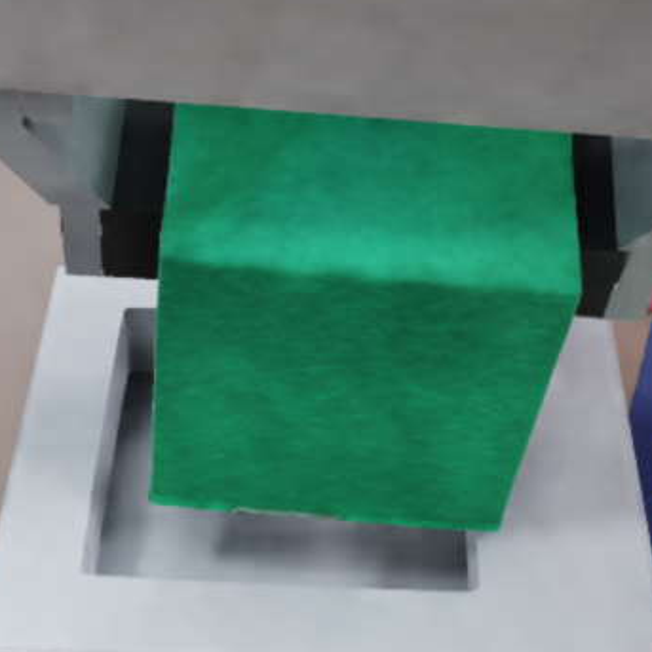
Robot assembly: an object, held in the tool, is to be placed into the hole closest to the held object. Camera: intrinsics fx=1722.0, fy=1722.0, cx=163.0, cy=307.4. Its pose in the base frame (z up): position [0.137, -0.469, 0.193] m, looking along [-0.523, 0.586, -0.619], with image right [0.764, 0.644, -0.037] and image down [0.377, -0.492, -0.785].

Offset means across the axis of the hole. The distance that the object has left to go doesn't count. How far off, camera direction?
7 mm too far from the camera.
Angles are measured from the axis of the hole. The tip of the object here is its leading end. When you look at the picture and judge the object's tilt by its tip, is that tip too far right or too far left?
The tip is too far left.
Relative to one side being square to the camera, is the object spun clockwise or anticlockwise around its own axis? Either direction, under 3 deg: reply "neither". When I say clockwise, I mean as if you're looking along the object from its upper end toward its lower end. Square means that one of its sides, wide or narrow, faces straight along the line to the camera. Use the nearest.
anticlockwise
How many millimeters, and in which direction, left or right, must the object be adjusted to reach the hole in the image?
6 mm, left
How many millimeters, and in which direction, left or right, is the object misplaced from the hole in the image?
6 mm, right
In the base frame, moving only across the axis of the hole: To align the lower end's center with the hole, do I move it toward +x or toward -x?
-x
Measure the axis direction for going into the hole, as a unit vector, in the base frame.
[0.00, 0.00, -1.00]
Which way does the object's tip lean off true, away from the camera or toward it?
Away
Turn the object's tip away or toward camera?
toward
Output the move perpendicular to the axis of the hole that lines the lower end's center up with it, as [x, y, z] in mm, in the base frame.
[-0.9, -8.9, 0.0]
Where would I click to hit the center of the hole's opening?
(285,435)
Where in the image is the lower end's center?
(328,362)
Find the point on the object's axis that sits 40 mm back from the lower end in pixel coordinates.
(353,167)
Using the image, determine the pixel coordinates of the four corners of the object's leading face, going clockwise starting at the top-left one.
(178,213), (492,235), (501,533), (144,505)
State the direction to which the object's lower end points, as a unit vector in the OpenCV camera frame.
[0.00, 0.62, 0.78]
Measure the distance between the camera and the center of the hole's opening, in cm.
24.3 cm
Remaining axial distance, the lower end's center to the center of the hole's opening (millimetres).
8 mm
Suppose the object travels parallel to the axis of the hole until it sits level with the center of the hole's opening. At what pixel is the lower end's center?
(327,404)
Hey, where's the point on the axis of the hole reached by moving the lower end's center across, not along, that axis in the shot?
(285,392)
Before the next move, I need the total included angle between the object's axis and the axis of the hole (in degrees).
14 deg
